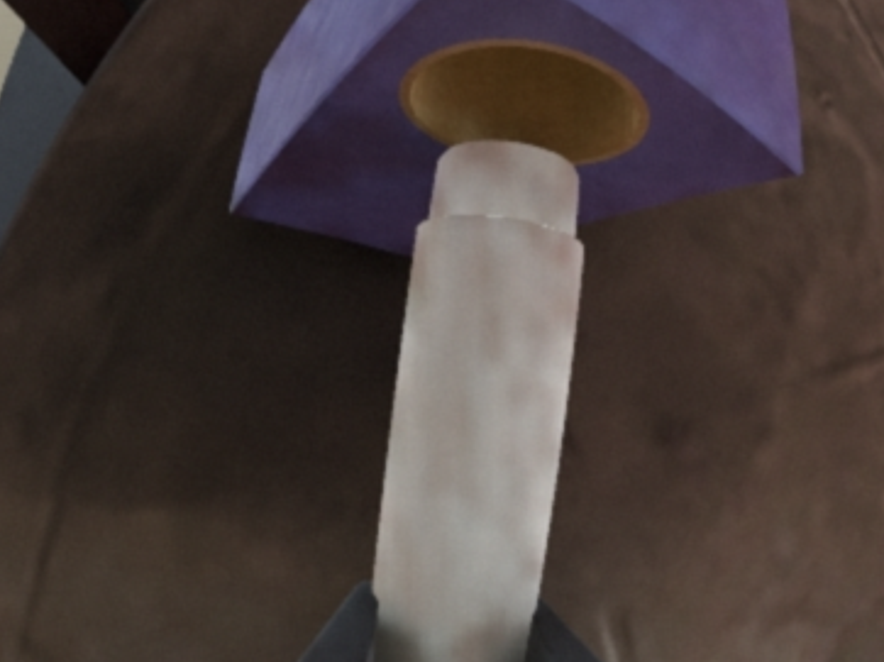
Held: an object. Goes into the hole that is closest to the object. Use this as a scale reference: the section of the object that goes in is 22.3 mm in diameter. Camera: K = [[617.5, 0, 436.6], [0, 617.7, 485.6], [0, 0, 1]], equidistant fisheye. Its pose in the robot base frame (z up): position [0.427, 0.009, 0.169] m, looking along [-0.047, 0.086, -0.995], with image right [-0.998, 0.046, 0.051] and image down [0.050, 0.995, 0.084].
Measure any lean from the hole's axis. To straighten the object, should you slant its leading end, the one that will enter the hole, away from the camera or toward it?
away
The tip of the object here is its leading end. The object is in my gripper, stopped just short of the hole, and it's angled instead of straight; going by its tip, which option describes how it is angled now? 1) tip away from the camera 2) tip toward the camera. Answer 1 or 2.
2
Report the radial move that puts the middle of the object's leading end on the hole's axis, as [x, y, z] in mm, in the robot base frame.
[0.0, 0.0, 9.0]
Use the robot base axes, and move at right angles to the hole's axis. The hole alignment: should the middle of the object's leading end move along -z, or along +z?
+z
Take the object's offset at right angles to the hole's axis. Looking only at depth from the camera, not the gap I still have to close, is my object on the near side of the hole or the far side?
It's on the far side.
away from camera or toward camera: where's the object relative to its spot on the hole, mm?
away from camera, 9 mm
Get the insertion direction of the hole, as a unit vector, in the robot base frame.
[-0.18, -0.98, 0.00]
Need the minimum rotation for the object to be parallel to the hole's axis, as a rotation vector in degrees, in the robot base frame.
[5, -1, -1]
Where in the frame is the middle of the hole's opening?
[523, 112]
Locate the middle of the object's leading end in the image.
[509, 166]
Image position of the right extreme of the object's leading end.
[579, 176]
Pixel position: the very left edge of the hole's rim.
[409, 101]
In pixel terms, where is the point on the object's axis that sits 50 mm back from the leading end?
[463, 530]
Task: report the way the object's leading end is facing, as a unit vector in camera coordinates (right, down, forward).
[0.12, -0.98, -0.17]
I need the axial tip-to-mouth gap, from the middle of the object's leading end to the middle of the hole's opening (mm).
4 mm
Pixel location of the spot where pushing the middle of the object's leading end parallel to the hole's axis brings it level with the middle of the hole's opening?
[511, 143]
